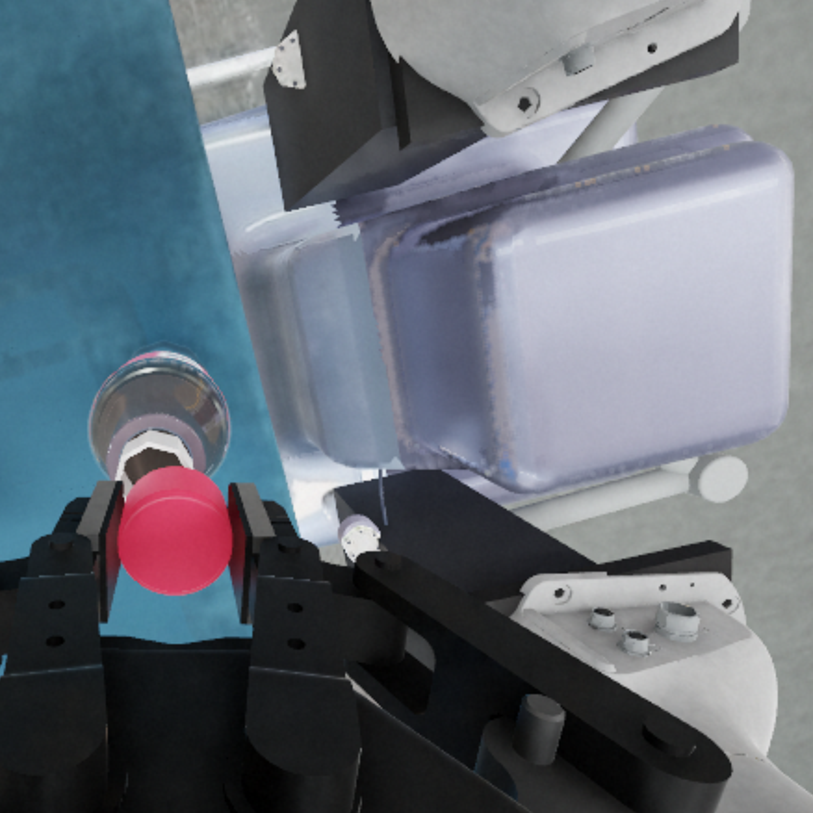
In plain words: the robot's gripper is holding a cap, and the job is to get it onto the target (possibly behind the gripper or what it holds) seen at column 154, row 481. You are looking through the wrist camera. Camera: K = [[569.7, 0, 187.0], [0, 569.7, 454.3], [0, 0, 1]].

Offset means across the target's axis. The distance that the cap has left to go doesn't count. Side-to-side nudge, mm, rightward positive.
-6.8 mm
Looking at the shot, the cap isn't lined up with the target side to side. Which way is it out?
Right
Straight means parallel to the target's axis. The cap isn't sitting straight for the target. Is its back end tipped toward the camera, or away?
Away
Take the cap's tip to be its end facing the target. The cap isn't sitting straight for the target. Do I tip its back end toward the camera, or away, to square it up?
Toward
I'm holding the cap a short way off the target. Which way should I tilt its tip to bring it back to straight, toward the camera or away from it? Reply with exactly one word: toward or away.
away
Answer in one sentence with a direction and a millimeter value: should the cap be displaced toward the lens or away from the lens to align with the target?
It should be displaced 6.5 mm toward the lens.
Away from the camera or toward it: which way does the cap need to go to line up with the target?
toward
